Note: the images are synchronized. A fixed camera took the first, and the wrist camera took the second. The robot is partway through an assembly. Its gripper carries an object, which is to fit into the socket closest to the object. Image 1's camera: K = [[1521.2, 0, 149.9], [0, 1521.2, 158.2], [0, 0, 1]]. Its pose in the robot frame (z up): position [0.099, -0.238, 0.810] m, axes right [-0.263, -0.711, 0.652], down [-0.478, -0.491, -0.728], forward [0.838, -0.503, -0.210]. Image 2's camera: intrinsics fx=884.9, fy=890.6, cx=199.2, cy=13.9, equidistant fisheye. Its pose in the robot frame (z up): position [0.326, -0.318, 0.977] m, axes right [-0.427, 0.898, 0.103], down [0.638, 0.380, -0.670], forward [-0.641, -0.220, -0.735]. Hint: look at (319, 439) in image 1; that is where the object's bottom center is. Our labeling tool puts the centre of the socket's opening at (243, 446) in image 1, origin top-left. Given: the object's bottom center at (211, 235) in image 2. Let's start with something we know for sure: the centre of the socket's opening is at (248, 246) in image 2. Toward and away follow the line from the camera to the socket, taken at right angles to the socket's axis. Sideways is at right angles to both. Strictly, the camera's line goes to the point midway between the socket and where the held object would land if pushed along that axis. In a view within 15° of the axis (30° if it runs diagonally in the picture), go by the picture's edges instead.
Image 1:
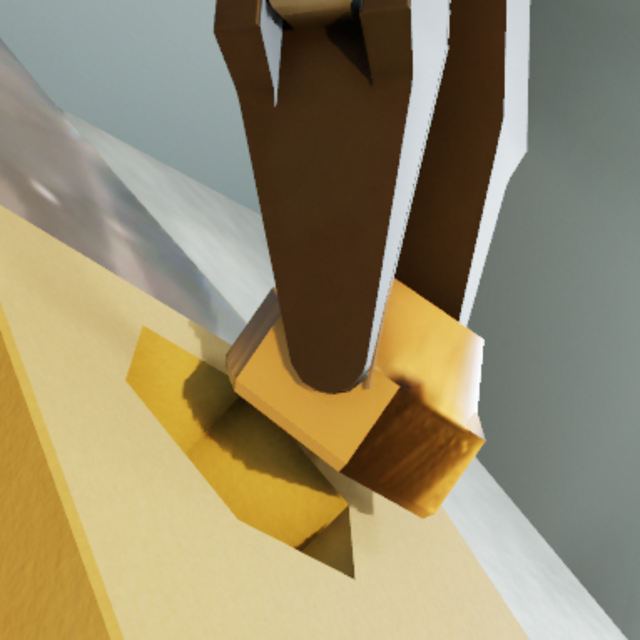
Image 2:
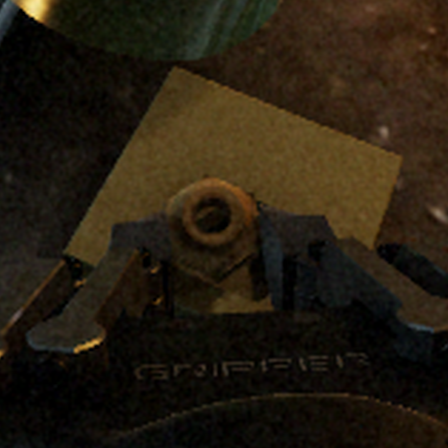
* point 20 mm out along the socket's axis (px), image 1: (381, 303)
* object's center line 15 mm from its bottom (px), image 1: (401, 321)
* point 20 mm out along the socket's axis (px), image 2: (259, 210)
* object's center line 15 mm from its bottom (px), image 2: (212, 219)
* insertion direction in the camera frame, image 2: [-0.10, 0.67, 0.74]
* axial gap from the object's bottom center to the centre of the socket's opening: 3.4 mm
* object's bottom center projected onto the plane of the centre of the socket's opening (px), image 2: (209, 241)
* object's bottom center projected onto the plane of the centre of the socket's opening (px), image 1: (297, 462)

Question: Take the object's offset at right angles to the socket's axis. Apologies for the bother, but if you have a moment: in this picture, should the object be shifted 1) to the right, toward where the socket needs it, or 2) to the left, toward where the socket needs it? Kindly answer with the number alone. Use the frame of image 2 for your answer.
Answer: 1

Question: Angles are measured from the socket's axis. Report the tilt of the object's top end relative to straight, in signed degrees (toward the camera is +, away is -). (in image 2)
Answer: +13°

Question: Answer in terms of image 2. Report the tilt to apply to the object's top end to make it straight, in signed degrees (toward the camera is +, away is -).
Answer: -13°

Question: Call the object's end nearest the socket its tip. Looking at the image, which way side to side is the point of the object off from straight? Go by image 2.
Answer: Right

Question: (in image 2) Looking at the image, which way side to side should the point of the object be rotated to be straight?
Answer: Left

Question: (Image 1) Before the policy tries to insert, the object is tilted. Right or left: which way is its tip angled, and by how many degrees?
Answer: Right, 9 degrees

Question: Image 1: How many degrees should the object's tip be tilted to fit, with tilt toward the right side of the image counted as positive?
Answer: -9°
